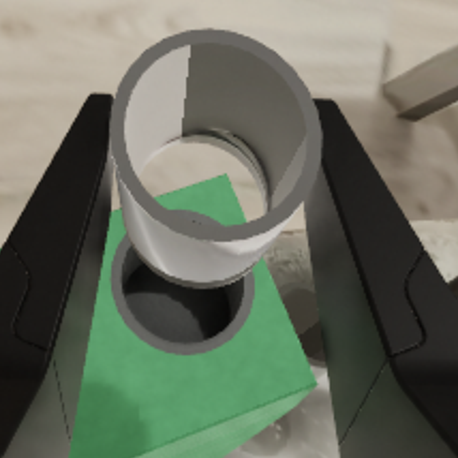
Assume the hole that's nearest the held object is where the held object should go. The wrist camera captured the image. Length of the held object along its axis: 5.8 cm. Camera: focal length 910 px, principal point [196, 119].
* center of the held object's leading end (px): [197, 208]
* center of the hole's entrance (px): [182, 279]
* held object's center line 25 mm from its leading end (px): [203, 181]
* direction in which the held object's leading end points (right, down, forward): [-0.05, 0.30, 0.95]
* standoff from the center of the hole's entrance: 86.4 mm
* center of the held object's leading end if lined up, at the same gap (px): [211, 163]
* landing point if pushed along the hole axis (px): [171, 314]
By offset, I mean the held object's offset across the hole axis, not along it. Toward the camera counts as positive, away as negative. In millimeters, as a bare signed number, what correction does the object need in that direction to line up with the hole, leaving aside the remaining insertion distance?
-11.1
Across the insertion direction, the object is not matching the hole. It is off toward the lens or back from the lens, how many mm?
Toward the lens, 11.1 mm.
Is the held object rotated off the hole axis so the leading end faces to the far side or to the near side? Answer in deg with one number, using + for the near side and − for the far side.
-10
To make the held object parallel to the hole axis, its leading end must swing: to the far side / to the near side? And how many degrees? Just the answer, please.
10° to the near side
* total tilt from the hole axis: 10°
